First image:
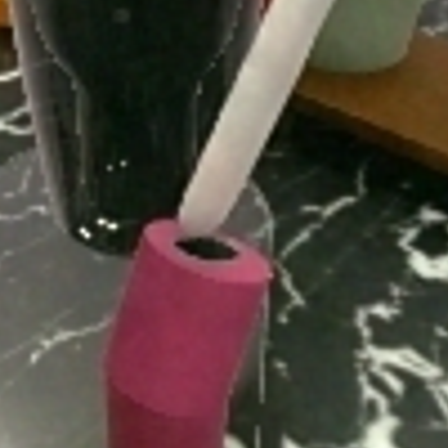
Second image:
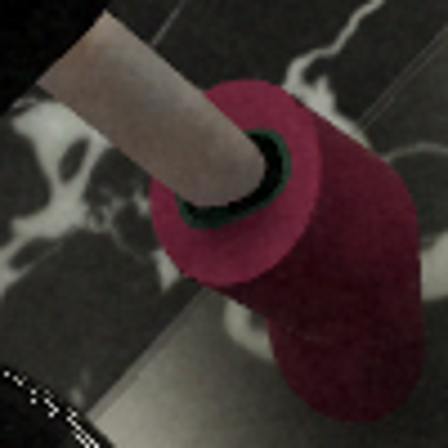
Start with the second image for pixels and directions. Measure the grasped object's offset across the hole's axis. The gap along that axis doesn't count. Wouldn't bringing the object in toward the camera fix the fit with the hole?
No
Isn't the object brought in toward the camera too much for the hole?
Yes
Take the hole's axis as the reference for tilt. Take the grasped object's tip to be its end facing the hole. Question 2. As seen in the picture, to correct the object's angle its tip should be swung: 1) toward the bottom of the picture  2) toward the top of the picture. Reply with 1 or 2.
2
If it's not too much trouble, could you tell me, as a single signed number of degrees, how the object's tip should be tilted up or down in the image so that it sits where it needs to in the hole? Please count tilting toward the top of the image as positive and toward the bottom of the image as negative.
+6.0°
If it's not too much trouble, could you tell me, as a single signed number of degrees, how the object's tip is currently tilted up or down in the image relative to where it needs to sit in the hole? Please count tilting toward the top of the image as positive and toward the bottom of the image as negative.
-6.0°
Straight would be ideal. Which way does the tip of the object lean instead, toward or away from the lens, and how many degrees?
Toward the lens, 5.7°
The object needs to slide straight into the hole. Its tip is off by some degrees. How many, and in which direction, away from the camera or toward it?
5.7 degrees, toward the camera.
